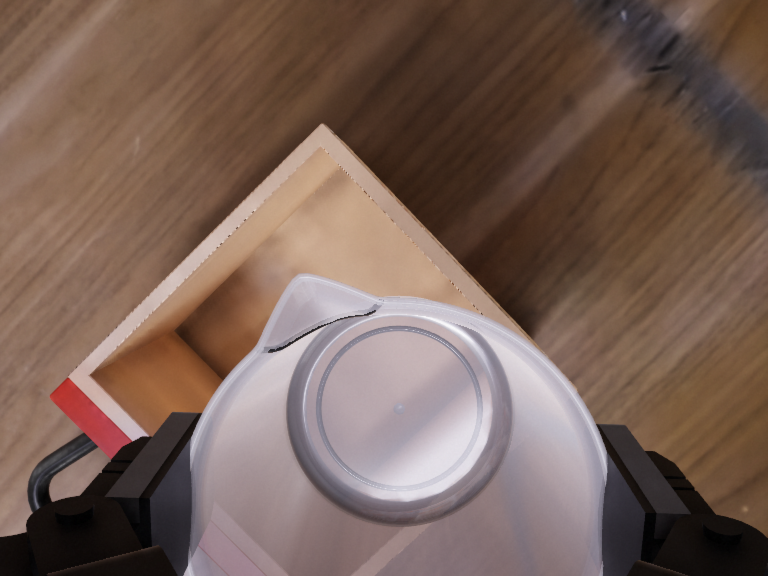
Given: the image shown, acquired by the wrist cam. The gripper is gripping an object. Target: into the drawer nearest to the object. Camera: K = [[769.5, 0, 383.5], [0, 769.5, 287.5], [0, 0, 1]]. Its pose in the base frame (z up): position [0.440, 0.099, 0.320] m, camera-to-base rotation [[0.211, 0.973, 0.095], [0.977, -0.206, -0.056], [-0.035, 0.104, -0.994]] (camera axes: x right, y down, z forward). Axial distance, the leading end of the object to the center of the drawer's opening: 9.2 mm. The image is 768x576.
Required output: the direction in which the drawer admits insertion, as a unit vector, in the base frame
[0.00, 0.00, -1.00]
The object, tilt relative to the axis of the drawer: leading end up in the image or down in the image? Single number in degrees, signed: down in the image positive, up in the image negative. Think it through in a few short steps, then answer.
Leading end at (399, 408)
50 mm back along its center line: (397, 450)
If it were straight, that would be at (395, 464)
The difference has a component of 13.8 px up in the image
At about 4.2 px/mm, that's 13.8 / 4.2 = 3.3 mm
Its back end leans asin(3.3 / 50) = 4° that way, so its leading end points down in the image
Answer: 4
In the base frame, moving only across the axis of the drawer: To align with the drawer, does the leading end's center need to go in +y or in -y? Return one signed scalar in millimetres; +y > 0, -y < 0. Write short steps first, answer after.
Move right ≈ -24.8 mm, along [0.21, 0.98, 0.00]
Move down in the image ≈ -5.4 mm, along [0.98, -0.21, 0.00]
y: -24.8 × 0.98 + -5.4 × -0.21 = -23.2 mm
Answer: -23.2
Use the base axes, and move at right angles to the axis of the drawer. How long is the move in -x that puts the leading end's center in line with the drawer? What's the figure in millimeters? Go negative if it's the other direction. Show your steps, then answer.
Move right ≈ -24.8 mm, along [0.21, 0.98, 0.00]
Move down in the image ≈ -5.4 mm, along [0.98, -0.21, 0.00]
x: -24.8 × 0.21 + -5.4 × 0.98 = -10.5 mm
Answer: 10.5
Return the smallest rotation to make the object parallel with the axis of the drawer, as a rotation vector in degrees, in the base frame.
[1, 4, 0]
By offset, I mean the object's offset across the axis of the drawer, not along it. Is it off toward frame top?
No
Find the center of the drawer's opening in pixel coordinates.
(319, 382)
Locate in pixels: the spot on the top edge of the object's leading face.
(399, 307)
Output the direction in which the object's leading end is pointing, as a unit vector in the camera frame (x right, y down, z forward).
[0.03, -0.04, 1.00]
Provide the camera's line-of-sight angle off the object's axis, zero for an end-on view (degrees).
11
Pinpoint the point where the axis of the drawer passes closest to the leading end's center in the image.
(315, 389)
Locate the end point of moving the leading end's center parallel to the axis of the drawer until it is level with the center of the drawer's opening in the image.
(399, 400)
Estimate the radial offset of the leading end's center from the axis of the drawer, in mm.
25.3
